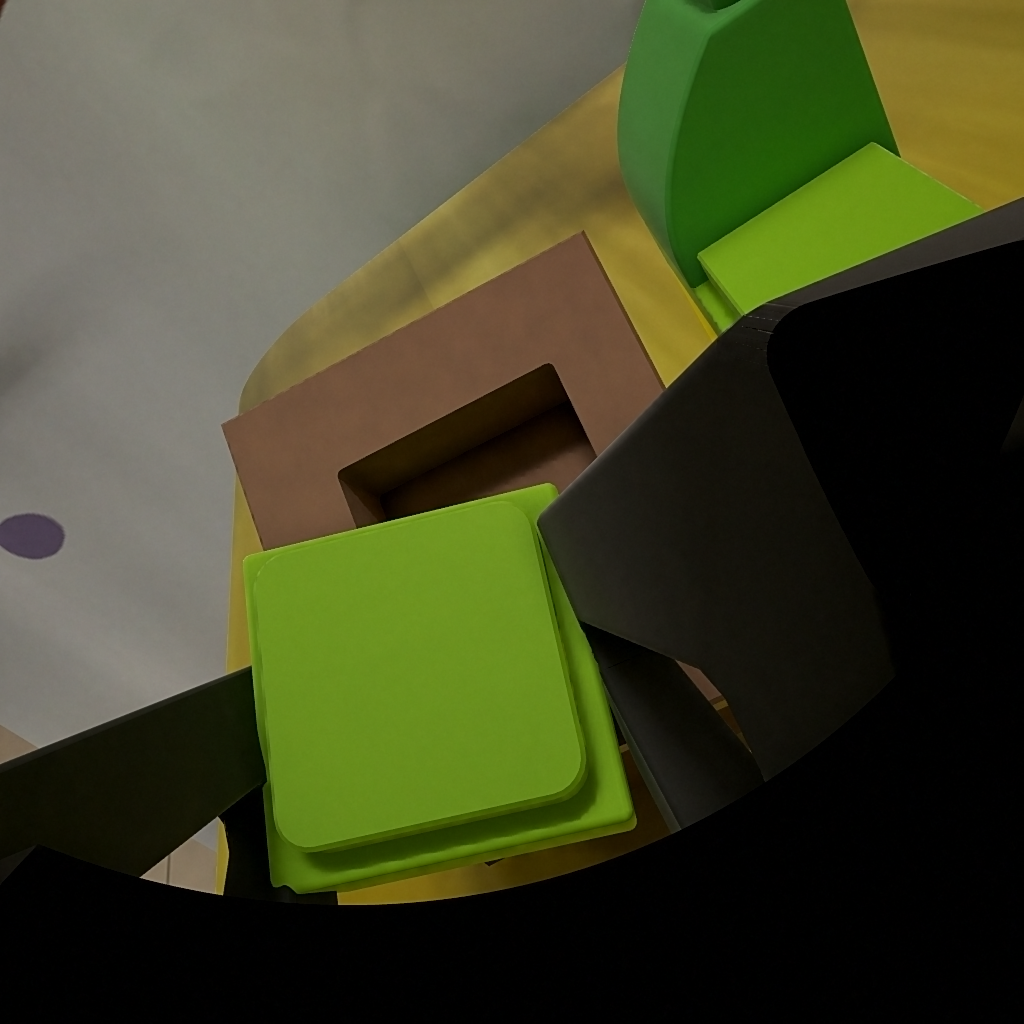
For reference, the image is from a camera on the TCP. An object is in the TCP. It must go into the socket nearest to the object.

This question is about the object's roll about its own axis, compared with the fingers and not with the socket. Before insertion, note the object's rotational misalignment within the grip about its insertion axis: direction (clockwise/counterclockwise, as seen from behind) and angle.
Clockwise, 10°
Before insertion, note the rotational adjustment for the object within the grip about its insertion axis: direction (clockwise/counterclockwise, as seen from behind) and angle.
Counterclockwise, 10°
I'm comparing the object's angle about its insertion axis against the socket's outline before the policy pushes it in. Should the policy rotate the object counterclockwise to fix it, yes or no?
Yes.
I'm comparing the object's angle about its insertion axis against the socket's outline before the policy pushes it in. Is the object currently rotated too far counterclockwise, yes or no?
No.
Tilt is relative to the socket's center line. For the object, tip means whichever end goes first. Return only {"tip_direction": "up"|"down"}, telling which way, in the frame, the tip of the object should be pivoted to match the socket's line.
{"tip_direction": "up"}
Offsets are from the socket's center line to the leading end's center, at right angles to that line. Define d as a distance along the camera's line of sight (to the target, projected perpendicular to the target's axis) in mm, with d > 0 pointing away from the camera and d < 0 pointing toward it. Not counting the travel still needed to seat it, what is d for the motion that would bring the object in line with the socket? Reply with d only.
8.6
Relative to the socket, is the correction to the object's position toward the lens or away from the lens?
Away from the lens
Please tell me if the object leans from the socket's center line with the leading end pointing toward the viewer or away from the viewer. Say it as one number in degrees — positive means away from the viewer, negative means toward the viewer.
3
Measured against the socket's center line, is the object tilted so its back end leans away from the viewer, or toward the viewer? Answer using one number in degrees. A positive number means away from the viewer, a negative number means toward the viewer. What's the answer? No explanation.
-3
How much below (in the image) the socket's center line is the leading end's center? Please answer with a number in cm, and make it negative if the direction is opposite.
2.12
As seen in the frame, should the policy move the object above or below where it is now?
Above
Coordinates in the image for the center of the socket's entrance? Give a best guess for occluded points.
(487, 525)
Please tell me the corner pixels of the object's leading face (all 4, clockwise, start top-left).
(307, 606), (570, 543), (638, 828), (340, 893)
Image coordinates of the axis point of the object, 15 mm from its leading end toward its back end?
(431, 684)
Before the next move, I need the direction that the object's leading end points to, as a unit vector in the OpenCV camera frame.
[0.14, 0.36, 0.92]
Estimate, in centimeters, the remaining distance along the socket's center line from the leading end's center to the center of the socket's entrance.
1.06 cm
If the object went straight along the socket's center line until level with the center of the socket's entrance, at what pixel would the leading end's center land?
(488, 710)
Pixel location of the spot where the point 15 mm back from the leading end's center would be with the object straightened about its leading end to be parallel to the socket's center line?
(412, 708)
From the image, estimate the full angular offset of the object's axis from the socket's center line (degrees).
11
